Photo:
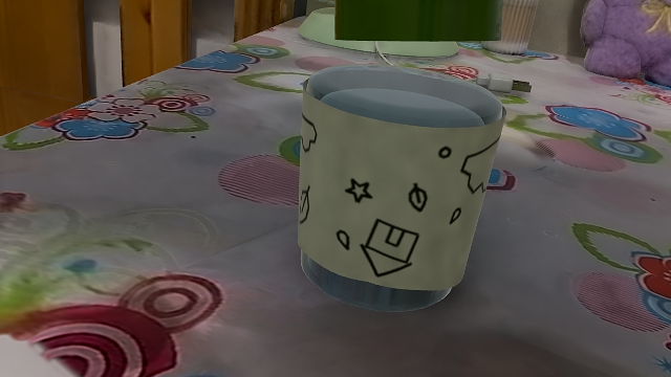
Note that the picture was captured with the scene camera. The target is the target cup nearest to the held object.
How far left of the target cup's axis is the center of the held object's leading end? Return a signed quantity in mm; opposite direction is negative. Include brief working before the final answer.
Bottom at (416, 39), target cup at (405, 85)
Gap along the axis ≈ 15.7 mm
Pushed straight on, it lands at (408, 88)
Its miss has a component of 3.6 px right
Scale that way ≈ 3.04 px/mm
Offset = 3.6 / 3.04 = 1.2 mm
Answer: -1.2
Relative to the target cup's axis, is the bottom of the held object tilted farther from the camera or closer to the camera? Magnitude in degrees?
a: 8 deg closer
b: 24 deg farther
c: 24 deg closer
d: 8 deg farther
a
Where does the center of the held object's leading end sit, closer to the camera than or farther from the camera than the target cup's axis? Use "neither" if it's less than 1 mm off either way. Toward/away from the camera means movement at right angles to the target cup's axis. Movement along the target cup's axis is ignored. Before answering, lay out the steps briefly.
Bottom at (416, 39), target cup at (405, 85)
Gap along the axis ≈ 15.7 mm
Pushed straight on, it lands at (408, 88)
Its miss has a component of 2.5 px closer to the camera
Scale that way ≈ 0.71 px/mm
Offset = 2.5 / 0.71 = 3.5 mm
Answer: closer
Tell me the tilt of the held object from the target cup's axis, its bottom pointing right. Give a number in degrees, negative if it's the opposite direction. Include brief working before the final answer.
Bottom at (416, 39)
10 mm back along its center line: (417, 6)
If it were straight, that would be at (421, 7)
The difference has a component of 4.1 px left
At about 3.22 px/mm, that's 4.1 / 3.22 = 1.3 mm
Its rear end leans asin(1.3 / 10) = 7° that way, so its bottom points right
Answer: 7
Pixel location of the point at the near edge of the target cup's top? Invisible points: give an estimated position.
(401, 110)
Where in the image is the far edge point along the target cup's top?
(408, 65)
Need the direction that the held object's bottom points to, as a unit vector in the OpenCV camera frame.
[0.00, 0.97, 0.26]
